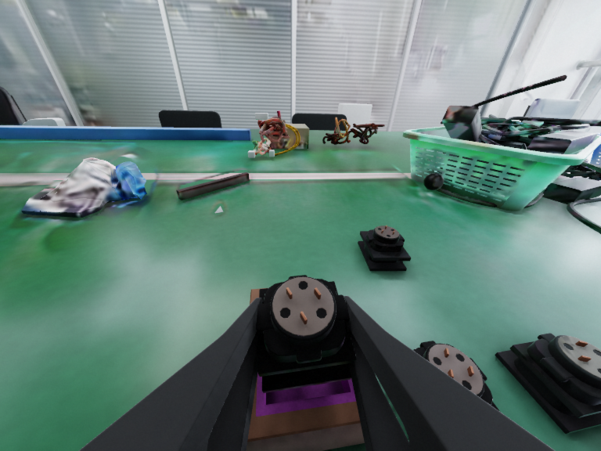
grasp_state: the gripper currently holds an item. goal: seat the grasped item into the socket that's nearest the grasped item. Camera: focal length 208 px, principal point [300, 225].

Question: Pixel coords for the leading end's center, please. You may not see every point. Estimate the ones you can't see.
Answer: [301, 335]
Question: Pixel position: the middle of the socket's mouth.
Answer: [302, 349]
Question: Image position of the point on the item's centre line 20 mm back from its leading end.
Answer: [302, 319]
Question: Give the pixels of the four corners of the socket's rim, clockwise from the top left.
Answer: [265, 317], [328, 311], [351, 392], [263, 405]
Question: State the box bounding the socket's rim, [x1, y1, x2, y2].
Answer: [263, 311, 351, 405]
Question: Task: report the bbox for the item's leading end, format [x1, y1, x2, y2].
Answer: [262, 294, 351, 393]
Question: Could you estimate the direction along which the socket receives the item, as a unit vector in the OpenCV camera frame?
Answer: [-0.03, 0.85, 0.53]
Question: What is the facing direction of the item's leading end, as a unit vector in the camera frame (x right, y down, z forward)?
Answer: [-0.02, 0.74, 0.67]
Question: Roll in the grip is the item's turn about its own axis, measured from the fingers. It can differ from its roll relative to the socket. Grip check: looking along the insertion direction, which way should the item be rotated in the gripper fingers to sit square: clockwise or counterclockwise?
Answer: Clockwise
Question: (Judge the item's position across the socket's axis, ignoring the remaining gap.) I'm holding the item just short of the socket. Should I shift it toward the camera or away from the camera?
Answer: I should shift it away from the camera.
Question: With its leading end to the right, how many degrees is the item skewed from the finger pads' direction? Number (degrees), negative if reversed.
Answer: -1
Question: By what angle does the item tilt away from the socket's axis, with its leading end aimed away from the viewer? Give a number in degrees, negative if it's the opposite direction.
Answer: 10
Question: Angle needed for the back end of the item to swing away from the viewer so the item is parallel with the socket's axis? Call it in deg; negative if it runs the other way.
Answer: 10
